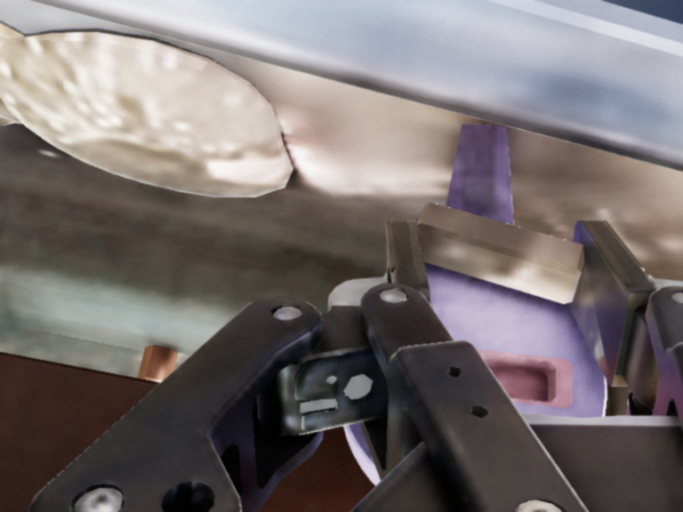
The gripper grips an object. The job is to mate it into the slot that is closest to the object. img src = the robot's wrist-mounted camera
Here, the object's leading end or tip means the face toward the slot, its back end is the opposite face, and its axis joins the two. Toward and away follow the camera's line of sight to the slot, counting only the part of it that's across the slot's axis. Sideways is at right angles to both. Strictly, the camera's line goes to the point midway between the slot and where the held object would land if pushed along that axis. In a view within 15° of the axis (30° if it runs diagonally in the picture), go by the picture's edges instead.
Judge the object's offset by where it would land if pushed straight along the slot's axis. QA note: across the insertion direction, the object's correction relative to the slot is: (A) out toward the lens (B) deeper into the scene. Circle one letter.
A
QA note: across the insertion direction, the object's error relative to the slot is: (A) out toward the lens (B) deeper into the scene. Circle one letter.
B
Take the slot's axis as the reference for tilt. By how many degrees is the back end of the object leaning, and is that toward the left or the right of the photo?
3.3°, toward the left.
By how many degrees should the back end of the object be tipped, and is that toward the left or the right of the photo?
3.3°, toward the right.
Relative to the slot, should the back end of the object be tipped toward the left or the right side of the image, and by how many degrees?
Toward the right side, 3.3 degrees
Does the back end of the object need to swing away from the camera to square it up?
No
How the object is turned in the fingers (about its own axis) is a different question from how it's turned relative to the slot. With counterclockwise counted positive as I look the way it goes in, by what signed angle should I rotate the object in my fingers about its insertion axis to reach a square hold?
20.8°
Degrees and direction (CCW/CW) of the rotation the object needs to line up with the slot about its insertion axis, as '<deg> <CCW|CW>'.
14.1 CCW
